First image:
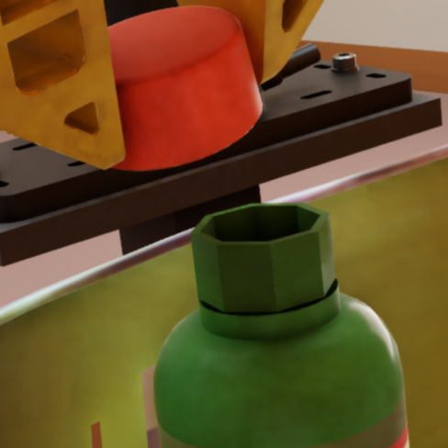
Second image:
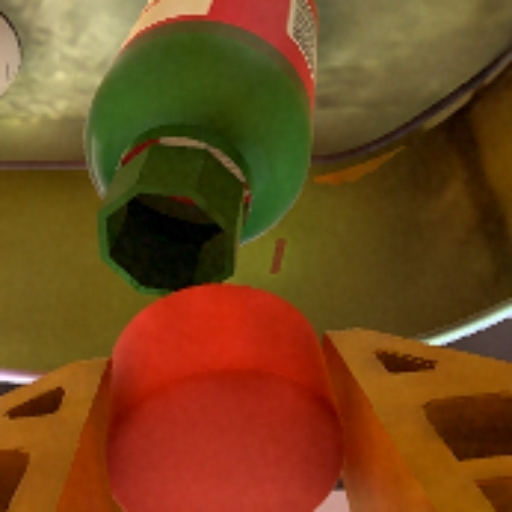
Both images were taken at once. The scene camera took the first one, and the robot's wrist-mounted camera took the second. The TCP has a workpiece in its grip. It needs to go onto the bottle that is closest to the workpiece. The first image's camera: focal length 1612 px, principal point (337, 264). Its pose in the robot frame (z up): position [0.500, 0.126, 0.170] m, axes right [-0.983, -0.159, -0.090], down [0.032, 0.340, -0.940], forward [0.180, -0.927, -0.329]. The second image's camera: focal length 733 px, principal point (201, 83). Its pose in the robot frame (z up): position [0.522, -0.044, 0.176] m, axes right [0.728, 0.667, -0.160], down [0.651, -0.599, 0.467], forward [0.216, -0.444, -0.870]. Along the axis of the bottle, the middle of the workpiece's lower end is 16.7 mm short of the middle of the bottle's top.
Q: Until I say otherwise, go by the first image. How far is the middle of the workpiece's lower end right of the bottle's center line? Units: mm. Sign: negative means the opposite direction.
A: -11.2
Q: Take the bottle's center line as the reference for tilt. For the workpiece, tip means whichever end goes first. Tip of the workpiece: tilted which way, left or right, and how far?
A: 8° to the right
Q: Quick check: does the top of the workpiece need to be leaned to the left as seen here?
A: No.
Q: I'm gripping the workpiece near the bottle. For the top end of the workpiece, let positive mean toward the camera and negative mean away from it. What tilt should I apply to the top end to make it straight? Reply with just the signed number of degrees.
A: -11
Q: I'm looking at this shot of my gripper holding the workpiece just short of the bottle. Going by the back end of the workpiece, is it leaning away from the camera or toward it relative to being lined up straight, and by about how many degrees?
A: Toward the camera, 11°
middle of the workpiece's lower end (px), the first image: (176, 128)
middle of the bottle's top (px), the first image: (260, 222)
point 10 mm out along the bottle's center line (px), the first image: (254, 161)
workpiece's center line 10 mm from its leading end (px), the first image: (159, 69)
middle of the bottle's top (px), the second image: (164, 245)
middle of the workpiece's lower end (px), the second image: (216, 368)
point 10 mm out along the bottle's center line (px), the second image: (149, 293)
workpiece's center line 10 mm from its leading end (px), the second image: (223, 432)
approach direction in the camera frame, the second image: [0.16, -0.47, 0.87]
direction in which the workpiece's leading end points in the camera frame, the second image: [-0.06, -0.39, 0.92]
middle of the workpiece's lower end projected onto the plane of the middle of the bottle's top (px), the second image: (232, 277)
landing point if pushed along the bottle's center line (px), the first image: (190, 231)
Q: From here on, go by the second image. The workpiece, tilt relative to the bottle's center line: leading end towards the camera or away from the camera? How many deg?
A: away, 8°
